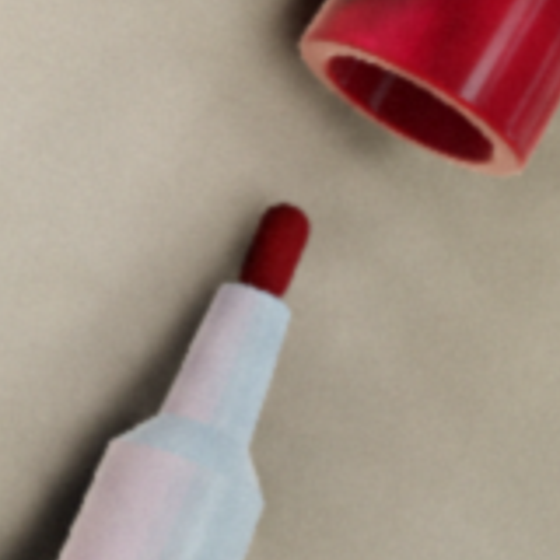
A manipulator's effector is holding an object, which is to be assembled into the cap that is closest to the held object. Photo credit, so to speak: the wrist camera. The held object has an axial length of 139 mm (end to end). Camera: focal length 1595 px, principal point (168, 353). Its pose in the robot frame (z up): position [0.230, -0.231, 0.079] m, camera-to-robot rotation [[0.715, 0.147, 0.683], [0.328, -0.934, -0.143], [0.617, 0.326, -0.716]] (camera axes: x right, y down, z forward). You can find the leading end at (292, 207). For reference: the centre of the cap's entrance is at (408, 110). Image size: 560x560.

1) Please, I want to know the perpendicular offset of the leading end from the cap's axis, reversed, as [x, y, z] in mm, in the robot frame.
[-2.2, 0.6, 6.8]

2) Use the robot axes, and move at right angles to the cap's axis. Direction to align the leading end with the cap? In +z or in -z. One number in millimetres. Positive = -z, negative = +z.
-6.8

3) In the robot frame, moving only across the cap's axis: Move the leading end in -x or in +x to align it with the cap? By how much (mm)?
2.2 mm -x

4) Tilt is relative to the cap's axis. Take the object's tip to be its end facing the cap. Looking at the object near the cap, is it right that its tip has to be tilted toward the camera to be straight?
Yes

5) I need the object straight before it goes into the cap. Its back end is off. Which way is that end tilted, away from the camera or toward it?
Toward the camera.

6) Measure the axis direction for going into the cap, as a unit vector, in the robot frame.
[0.27, 0.96, 0.01]

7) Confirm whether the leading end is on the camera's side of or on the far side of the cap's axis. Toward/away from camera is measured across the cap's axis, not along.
Far side

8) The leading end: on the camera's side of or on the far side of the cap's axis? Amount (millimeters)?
6.4 mm to the far side
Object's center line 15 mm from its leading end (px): (214, 405)
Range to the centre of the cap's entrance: 10.7 cm
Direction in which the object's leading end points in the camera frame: [0.37, -0.90, 0.22]
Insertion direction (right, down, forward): [0.52, -0.86, 0.05]
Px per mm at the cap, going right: 15.3
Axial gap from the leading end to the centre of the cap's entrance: 8.3 mm
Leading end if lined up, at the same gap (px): (343, 219)
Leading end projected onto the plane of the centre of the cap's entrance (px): (354, 105)
